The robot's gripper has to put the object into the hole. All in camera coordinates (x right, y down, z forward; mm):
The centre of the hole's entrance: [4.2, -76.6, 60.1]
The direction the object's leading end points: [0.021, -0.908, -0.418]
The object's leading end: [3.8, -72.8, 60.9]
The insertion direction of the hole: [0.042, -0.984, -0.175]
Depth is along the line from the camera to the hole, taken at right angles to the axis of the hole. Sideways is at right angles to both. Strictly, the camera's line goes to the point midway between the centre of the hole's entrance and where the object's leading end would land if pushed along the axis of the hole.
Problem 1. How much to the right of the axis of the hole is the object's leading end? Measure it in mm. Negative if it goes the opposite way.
-0.2

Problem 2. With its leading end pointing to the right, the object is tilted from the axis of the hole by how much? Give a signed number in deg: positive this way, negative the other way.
-1

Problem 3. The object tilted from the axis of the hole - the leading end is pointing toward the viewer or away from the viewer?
Toward
